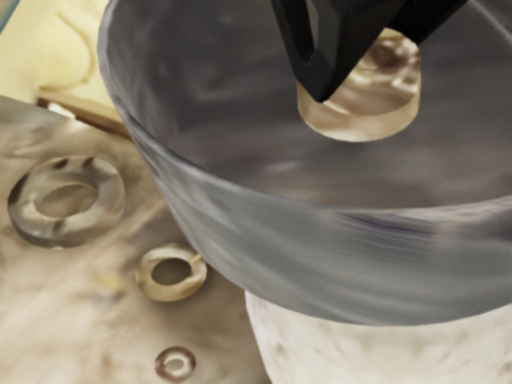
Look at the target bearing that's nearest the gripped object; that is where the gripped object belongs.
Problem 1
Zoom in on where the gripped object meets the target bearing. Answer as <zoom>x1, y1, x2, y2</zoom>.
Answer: <zoom>290, 0, 510, 220</zoom>
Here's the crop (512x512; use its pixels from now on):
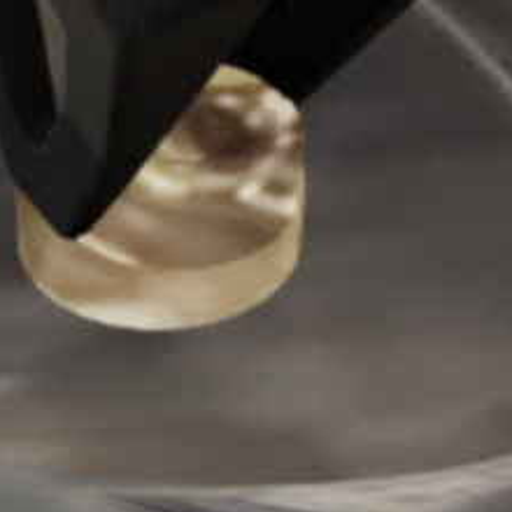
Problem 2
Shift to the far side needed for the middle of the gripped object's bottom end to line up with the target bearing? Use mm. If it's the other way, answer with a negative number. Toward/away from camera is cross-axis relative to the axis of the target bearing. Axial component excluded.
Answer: +3.0
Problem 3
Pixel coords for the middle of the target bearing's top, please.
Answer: [158, 180]
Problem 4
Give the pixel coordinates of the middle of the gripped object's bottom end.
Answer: [174, 190]
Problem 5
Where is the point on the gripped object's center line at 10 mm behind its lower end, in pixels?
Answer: [176, 131]
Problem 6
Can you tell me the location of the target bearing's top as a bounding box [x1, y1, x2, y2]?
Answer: [15, 98, 304, 271]
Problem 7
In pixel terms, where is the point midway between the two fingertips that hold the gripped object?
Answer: [150, 147]
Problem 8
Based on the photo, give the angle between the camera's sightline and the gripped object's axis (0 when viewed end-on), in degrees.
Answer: 52°
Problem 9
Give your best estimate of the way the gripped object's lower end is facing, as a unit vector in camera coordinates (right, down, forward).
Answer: [0.06, 0.71, 0.70]
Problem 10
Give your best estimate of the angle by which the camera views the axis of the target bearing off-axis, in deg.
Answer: 53°
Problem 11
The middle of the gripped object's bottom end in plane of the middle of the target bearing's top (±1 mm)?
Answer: yes
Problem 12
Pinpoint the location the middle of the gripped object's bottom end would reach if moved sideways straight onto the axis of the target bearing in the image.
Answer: [158, 178]
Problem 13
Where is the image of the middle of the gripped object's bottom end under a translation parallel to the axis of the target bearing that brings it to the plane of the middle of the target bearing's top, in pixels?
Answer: [174, 193]
